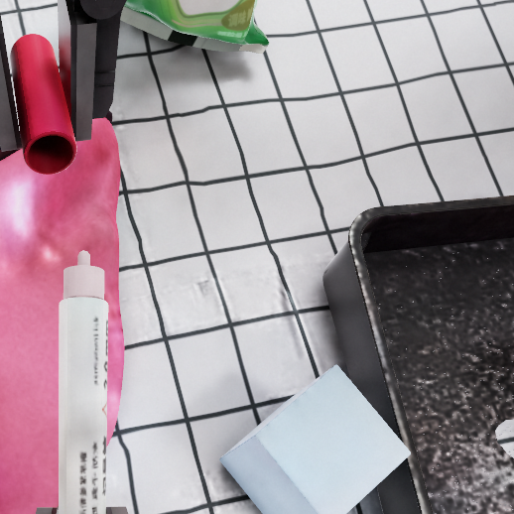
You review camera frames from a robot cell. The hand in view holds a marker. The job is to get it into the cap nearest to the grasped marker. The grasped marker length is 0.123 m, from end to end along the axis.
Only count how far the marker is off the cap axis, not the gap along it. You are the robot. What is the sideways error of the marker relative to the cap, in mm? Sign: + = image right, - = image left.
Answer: +4.5 mm

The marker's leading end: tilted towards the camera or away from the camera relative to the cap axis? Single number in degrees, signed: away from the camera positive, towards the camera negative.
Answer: -15

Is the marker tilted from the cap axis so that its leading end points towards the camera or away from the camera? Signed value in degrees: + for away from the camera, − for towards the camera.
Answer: -15

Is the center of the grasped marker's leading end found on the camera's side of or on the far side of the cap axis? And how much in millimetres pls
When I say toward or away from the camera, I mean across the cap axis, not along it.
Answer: far side, 5.4 mm

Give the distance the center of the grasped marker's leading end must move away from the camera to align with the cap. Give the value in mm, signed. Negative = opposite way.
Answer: -5.4

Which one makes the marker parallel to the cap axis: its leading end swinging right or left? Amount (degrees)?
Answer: left, 12°
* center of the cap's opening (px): [50, 154]
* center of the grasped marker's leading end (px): [84, 250]
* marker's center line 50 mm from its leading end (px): [82, 416]
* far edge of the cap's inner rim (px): [54, 172]
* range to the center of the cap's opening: 17.2 cm
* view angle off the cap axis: 47°
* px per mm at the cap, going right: 3.3

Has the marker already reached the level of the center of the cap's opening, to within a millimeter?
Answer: no
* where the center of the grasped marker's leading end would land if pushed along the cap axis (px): [67, 165]
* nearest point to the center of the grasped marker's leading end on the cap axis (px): [67, 243]
